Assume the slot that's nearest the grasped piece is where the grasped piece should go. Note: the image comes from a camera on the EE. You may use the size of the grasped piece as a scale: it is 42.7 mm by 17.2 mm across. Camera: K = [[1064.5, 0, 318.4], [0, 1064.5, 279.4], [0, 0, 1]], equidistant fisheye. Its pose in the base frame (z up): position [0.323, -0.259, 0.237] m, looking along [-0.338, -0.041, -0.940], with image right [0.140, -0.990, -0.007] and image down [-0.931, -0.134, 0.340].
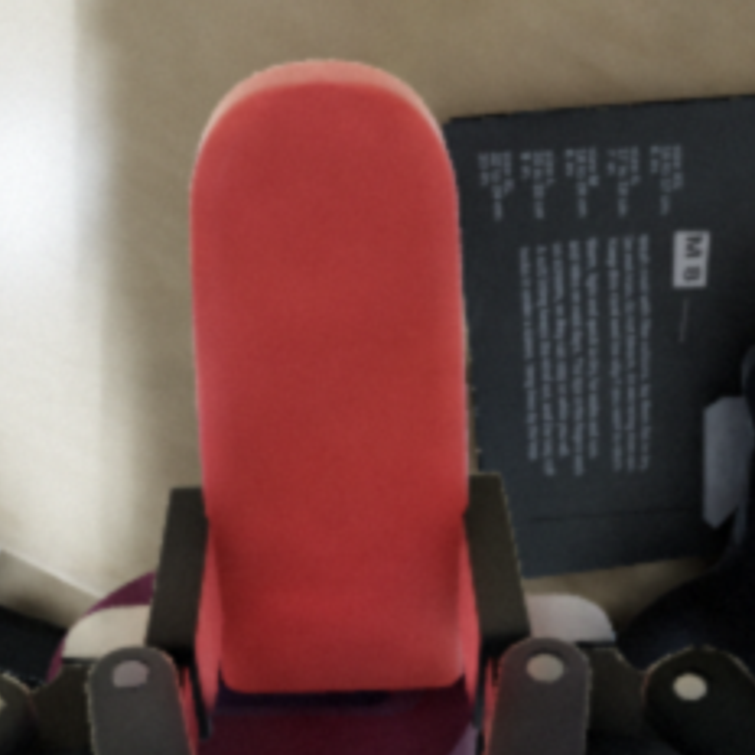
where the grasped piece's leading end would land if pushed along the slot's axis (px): (341, 663)
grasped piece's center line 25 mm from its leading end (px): (338, 556)
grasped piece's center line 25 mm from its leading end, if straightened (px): (339, 542)
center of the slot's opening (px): (261, 666)
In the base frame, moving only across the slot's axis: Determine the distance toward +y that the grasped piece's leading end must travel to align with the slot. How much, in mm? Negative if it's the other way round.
+14
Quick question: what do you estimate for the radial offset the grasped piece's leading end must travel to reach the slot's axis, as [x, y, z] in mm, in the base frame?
[-2.4, 14.3, 0.6]
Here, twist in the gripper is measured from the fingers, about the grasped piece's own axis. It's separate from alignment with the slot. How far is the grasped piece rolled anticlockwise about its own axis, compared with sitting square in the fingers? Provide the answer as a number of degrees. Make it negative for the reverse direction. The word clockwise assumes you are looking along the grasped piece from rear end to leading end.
0
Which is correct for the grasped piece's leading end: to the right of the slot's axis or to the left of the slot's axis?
right
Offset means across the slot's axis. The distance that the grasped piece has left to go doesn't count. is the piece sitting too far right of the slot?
yes
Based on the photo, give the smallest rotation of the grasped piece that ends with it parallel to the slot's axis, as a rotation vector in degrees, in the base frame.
[-1, 8, 0]
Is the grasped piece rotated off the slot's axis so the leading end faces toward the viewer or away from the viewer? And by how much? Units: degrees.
8° away
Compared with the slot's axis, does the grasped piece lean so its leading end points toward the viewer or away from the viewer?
away
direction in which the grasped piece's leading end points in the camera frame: [0.03, 0.88, 0.47]
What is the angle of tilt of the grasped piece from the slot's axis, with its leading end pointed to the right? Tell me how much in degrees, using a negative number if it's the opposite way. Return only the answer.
+1
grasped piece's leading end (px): (341, 656)
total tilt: 8°
